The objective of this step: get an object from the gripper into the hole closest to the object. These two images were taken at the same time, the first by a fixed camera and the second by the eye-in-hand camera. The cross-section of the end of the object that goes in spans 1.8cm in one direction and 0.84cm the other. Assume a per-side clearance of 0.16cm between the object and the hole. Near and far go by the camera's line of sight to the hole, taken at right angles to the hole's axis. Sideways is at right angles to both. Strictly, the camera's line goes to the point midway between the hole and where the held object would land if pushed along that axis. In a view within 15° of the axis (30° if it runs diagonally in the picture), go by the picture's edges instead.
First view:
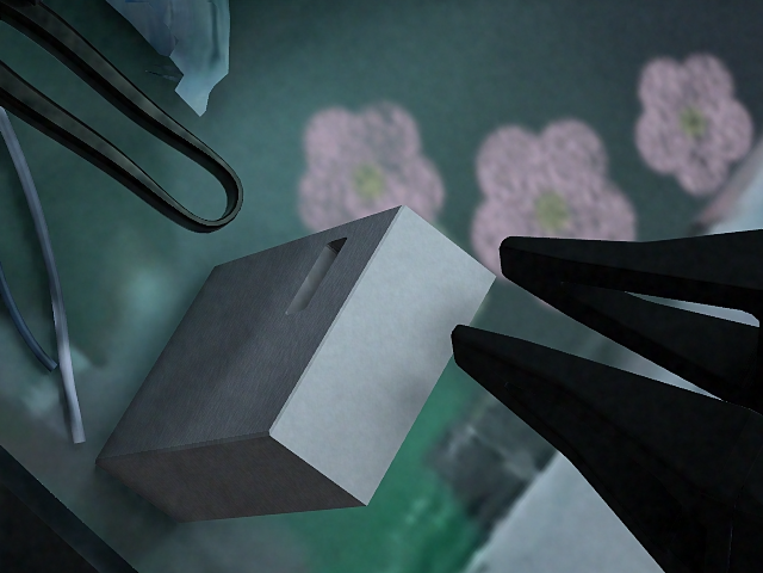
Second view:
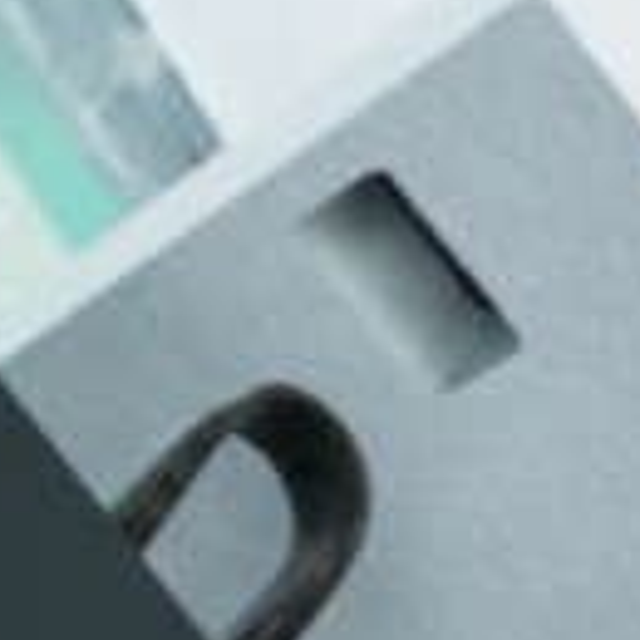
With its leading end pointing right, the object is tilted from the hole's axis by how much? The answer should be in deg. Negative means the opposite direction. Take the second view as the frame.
5
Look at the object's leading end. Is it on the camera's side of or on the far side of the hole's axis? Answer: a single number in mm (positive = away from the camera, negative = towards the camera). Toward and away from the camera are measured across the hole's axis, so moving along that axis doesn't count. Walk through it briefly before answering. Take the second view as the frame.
The second view: leading end at (312, 438), hole at (407, 286)
The first view: leading end at (233, 217), hole at (316, 275)
Let g be the gap along the axis, d the offset away from the second view's camera, and s the offset to the right in the second view
s ≈ 0.6 mm
In the second view it looks 14.6 mm out along the axis: 0.58 g + 0.82 d = 14.6
In the first view it looks 23.3 mm out along the axis: 0.96 g + 0.21 d - 0.19 s = 23.3
Solving: g = 24.2 mm, d = 0.7 mm
Answer: 0.7
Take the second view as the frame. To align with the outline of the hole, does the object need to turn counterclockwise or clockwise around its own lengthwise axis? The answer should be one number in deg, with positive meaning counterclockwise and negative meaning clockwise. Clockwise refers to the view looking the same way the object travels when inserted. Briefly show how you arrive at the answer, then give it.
Across its leading end, its midline runs from (278, 393) to (345, 482)
Matched to the hole, that would run from (277, 393) to (346, 482)
So it's rolled about 2° clockwise
Answer: 2
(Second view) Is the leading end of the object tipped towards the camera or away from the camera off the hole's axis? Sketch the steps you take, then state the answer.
If it were straight, the object would be seen about 40° from end-on
It's seen about 44° from end-on
Its rear end leans 44 - 40 = 4° away from the camera, so its leading end points towards the camera
Answer: Towards
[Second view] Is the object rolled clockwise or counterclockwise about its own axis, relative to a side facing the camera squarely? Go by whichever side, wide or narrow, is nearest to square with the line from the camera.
Clockwise
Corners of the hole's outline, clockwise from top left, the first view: (327, 242), (348, 235), (304, 310), (283, 315)
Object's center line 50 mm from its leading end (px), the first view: (58, 83)
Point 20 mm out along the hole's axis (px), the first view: (249, 225)
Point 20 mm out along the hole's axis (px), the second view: (328, 402)
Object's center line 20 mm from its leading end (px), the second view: (193, 575)
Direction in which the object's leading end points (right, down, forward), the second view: [0.54, -0.57, 0.62]
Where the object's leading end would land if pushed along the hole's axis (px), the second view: (409, 294)
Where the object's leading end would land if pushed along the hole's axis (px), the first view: (313, 278)
